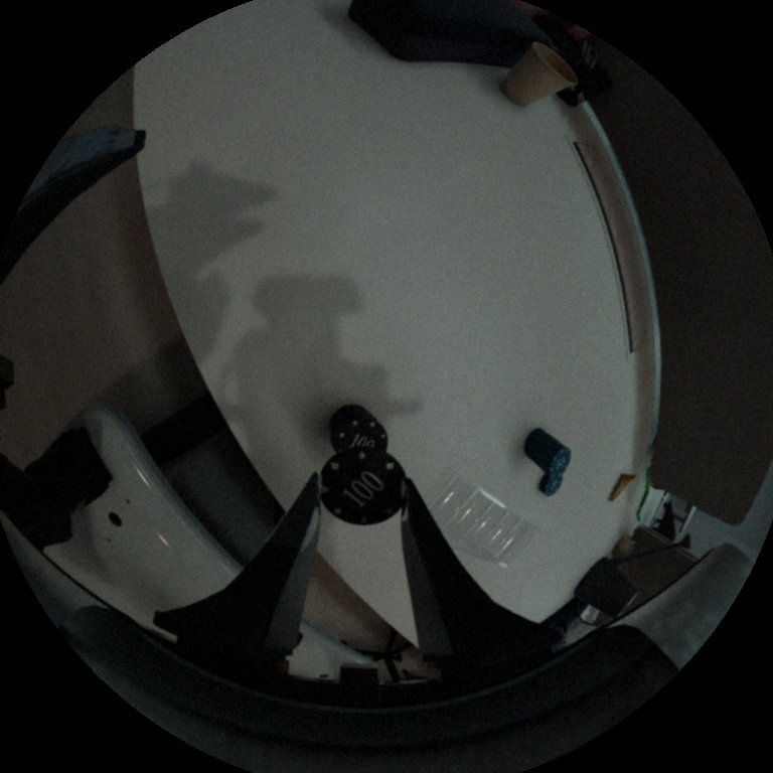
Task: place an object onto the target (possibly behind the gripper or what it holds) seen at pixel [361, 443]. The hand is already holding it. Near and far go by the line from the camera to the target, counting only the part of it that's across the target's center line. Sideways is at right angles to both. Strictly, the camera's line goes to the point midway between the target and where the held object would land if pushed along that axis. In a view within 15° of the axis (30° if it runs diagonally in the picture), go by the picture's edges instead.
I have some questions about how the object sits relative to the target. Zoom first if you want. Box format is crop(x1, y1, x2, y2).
crop(230, 370, 430, 570)
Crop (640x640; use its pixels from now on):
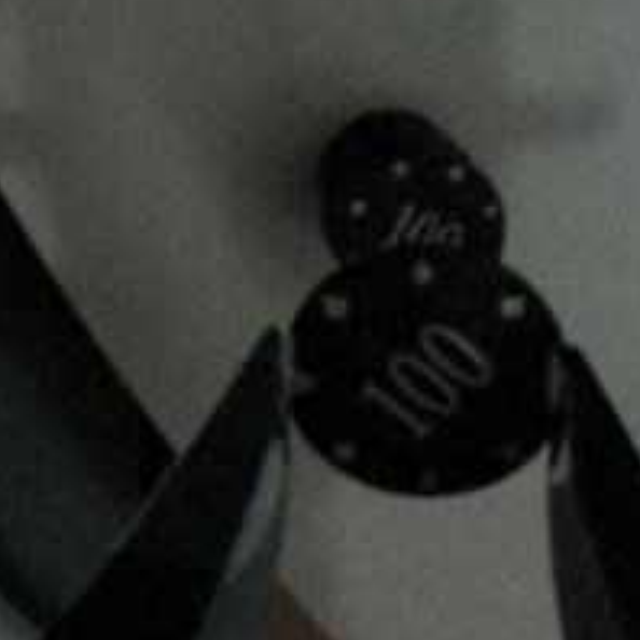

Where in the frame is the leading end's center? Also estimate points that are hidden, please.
(425, 373)

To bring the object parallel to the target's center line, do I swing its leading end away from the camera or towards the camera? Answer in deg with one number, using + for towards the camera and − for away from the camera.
8

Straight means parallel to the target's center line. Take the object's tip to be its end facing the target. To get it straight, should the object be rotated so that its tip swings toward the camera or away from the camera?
Toward the camera

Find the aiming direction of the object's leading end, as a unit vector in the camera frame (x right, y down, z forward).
[-0.06, -0.15, 0.99]

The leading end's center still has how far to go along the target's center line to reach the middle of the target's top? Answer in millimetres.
76.3 mm

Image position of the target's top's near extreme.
(387, 161)

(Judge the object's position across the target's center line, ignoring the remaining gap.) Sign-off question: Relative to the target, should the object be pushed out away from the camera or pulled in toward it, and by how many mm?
Out away from the camera, 18.3 mm

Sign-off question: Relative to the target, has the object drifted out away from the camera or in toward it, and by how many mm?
In toward the camera, 18.3 mm

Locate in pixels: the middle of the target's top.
(422, 236)

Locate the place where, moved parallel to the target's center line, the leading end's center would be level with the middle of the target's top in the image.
(347, 185)

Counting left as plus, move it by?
-9.8 mm

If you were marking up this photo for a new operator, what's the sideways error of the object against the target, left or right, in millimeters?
Left, 9.8 mm

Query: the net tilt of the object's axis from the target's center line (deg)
14°
